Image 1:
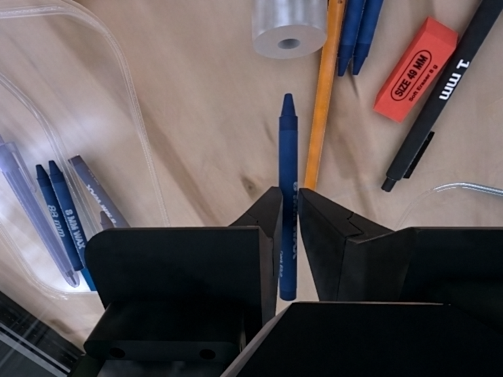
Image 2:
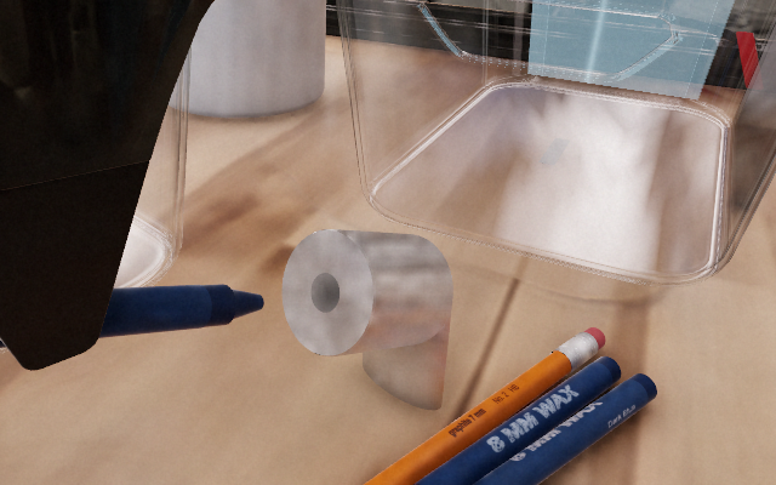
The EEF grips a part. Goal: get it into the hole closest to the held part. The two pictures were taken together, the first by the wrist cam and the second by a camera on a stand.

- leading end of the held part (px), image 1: (288, 93)
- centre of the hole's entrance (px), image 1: (288, 44)
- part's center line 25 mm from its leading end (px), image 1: (288, 155)
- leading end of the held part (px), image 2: (260, 302)
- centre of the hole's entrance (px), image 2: (325, 292)
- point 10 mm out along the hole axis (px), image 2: (292, 294)
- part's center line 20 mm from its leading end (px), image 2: (175, 308)
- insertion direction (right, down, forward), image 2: [0.62, 0.03, 0.78]
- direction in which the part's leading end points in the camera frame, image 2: [0.63, 0.01, 0.78]
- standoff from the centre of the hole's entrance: 18.4 mm
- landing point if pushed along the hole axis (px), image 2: (322, 298)
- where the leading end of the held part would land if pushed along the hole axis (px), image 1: (288, 46)
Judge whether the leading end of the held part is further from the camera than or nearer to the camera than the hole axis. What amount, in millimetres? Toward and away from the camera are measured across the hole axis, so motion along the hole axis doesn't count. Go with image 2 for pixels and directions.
0.9 mm further
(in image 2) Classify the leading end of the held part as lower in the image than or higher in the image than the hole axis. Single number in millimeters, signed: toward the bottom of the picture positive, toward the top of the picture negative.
1.4
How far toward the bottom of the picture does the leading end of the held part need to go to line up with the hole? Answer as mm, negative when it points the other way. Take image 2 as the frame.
-1.4
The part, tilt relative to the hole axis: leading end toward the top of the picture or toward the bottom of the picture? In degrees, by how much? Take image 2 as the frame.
1° up
